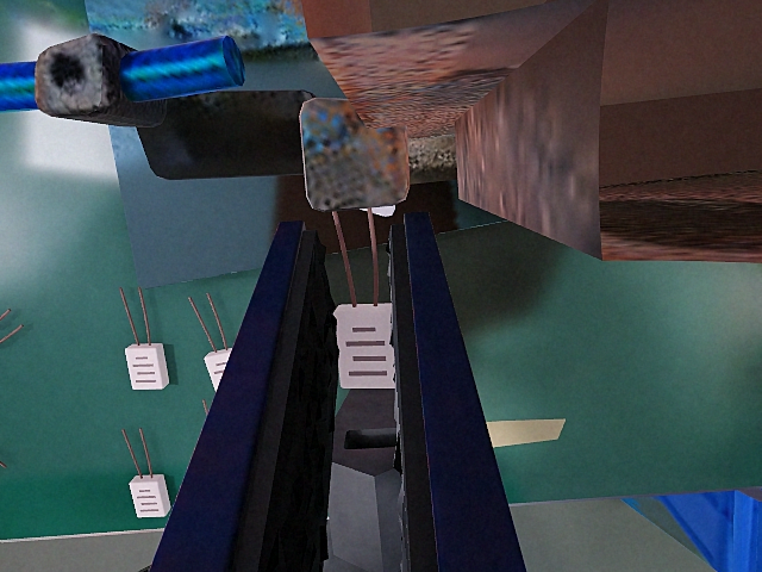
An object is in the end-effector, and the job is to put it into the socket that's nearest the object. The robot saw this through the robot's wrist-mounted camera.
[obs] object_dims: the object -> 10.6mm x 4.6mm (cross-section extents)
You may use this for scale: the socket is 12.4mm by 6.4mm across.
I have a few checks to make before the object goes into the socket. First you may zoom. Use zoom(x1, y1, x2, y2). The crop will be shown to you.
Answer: zoom(200, 40, 640, 480)
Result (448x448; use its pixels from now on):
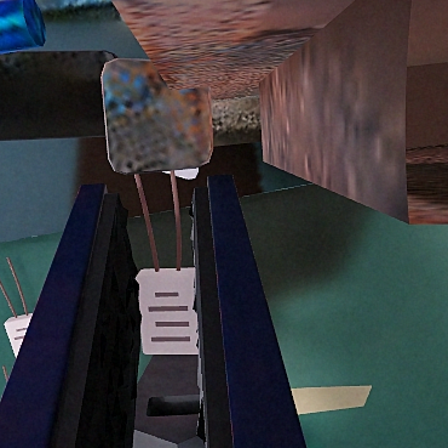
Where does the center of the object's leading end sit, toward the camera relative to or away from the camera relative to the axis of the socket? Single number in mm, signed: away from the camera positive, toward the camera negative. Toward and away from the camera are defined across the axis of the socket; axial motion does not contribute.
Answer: -2
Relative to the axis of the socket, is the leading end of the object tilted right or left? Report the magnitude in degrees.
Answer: 0°
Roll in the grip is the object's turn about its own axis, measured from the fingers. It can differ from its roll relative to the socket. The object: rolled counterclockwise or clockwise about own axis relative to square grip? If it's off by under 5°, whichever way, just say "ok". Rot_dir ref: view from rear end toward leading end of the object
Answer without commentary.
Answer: clockwise
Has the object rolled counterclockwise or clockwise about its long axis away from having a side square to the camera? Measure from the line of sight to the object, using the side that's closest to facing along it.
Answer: clockwise
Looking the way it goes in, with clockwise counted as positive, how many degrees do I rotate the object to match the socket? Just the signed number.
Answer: -6
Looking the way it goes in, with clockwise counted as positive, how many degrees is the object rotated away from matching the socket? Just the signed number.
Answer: +6
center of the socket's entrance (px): (179, 405)
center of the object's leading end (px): (174, 349)
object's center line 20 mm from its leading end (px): (164, 240)
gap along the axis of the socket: 13 mm
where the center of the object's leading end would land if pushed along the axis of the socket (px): (179, 411)
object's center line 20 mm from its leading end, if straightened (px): (164, 240)
